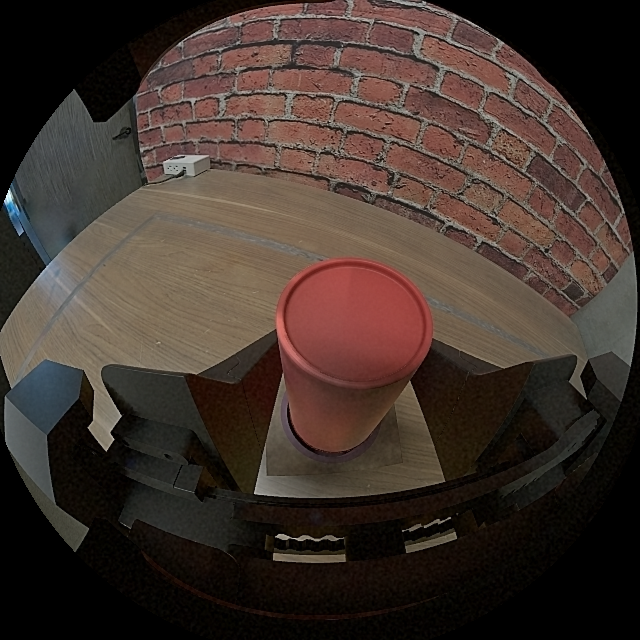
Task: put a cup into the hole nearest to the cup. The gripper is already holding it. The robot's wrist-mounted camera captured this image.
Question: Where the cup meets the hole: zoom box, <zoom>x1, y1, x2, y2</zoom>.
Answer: <zoom>270, 220, 540, 490</zoom>
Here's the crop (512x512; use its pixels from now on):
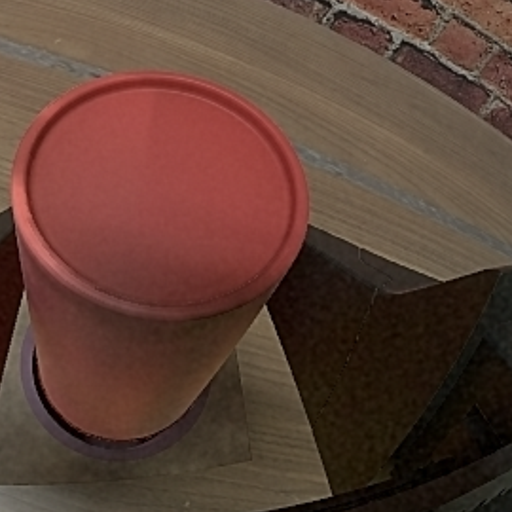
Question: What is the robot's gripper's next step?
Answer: Swing the cup's back end 9 deg right, pivoting on its leading end. Then guide it straight in.
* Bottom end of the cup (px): (122, 359)
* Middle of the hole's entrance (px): (120, 364)
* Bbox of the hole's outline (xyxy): [31, 284, 201, 449]
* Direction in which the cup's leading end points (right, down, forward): [0.00, 0.57, 0.82]
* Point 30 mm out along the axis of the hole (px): (136, 348)
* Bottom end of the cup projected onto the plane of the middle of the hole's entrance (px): (118, 362)
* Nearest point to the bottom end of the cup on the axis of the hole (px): (123, 360)
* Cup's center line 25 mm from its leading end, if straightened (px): (136, 345)
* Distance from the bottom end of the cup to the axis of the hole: 0.9 mm
